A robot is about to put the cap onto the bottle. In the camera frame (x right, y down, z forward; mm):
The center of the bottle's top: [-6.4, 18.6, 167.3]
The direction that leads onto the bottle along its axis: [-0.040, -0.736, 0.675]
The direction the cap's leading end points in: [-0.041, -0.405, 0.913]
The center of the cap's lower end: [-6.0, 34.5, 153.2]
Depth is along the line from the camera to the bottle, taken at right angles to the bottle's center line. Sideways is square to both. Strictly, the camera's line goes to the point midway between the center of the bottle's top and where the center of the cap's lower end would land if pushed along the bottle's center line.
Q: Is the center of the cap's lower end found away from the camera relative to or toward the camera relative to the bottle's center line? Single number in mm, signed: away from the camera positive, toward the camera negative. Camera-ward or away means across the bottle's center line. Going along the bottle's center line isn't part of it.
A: 0
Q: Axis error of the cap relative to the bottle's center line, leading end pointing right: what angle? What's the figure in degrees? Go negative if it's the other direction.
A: 0
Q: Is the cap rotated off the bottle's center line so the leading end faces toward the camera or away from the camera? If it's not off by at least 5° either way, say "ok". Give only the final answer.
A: Away
